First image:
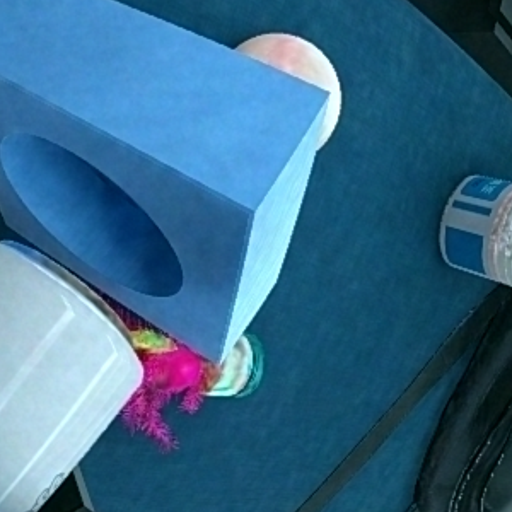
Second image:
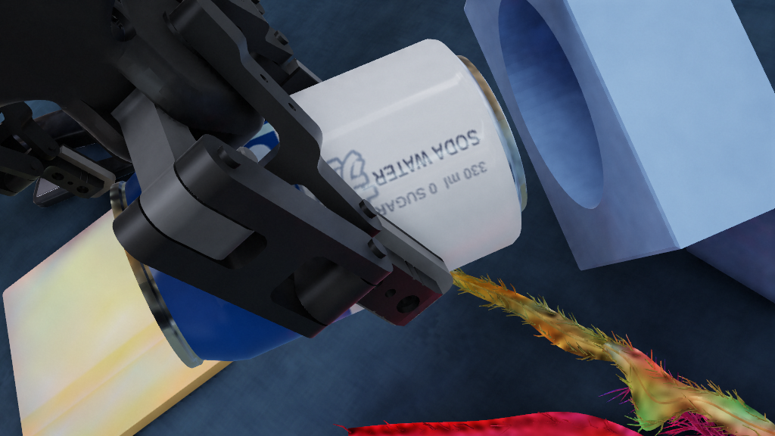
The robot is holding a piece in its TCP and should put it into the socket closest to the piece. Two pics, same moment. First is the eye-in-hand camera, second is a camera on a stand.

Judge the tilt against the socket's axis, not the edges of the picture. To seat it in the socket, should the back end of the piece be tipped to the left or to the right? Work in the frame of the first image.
left
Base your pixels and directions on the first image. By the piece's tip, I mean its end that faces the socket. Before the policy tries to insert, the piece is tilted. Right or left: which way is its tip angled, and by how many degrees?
Left, 2 degrees
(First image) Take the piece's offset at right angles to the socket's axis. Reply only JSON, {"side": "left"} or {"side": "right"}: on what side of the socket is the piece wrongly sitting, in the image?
{"side": "right"}
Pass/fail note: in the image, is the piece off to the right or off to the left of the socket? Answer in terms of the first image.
Off to the right
